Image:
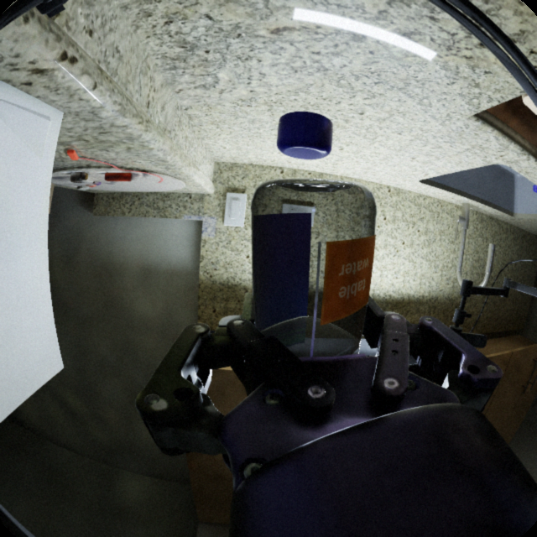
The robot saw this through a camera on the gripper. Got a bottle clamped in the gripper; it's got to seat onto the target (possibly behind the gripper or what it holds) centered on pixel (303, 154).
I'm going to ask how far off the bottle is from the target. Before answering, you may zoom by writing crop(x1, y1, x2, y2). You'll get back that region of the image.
crop(190, 80, 430, 320)
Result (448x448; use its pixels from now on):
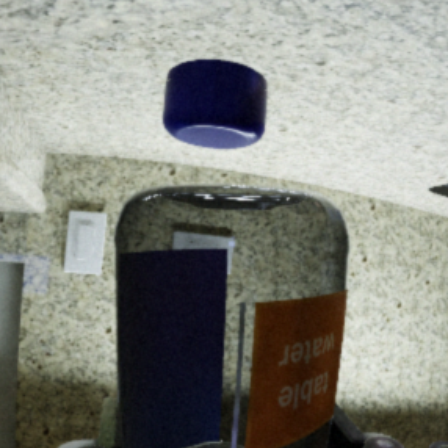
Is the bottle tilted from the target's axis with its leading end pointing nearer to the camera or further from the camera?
nearer
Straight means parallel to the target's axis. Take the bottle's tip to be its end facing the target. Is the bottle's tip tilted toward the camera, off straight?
Yes.
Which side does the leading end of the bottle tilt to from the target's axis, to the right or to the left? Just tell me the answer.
left
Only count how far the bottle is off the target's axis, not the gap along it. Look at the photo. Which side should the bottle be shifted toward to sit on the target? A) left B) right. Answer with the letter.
A
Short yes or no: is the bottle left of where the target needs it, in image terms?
No
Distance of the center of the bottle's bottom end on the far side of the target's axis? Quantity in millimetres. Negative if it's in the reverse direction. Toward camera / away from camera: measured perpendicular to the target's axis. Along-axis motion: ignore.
-0.6
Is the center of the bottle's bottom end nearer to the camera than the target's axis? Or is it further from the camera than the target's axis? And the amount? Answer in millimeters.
0.6 mm nearer
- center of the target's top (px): [212, 138]
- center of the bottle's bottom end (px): [234, 189]
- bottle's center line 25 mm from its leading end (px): [232, 273]
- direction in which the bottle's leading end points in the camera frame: [0.00, -0.96, -0.29]
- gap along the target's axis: 15.2 mm
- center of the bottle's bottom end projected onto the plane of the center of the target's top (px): [237, 140]
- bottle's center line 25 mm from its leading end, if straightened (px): [226, 273]
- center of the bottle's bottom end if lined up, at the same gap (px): [208, 187]
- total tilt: 9.5°
